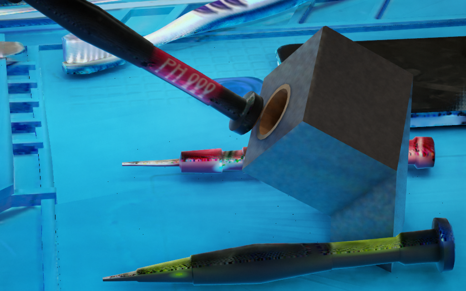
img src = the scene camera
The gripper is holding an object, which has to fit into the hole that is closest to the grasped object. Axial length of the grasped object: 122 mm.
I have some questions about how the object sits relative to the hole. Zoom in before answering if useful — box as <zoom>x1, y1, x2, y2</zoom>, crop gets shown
<zoom>80, 0, 340, 260</zoom>
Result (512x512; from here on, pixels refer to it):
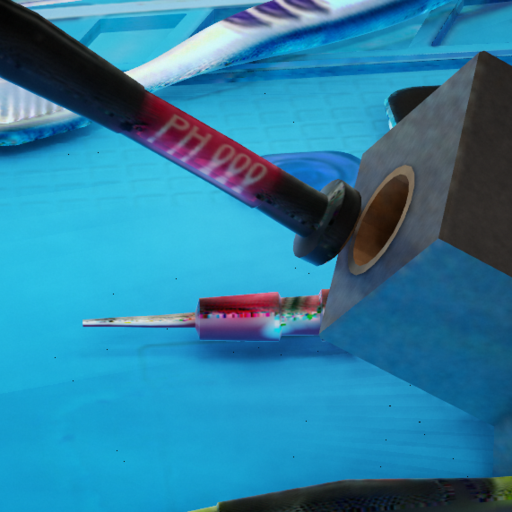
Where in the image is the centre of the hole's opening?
x=380, y=219
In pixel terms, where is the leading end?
x=339, y=230
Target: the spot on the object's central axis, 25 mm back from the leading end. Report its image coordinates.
x=216, y=157
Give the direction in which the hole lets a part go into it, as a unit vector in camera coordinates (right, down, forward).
[0.84, 0.44, 0.32]
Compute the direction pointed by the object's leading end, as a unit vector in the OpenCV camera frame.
[0.81, 0.47, 0.35]
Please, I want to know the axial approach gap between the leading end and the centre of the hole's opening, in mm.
2.9
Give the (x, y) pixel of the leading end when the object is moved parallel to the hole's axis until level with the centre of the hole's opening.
x=354, y=238
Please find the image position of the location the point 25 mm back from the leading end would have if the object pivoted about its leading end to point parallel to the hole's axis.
x=211, y=163
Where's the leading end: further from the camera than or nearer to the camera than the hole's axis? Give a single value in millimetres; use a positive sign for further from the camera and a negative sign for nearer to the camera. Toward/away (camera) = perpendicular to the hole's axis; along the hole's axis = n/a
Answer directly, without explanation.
7.2
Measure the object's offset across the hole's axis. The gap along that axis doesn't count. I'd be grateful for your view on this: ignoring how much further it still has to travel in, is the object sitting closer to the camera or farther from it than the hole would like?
farther
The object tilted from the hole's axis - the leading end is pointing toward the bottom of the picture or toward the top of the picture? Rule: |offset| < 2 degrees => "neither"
down
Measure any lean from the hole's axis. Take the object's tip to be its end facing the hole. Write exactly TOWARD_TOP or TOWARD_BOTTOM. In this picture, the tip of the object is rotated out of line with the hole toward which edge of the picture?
TOWARD_BOTTOM
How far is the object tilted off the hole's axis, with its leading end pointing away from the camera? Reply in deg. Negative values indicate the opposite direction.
2
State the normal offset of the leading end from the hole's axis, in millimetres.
8.6
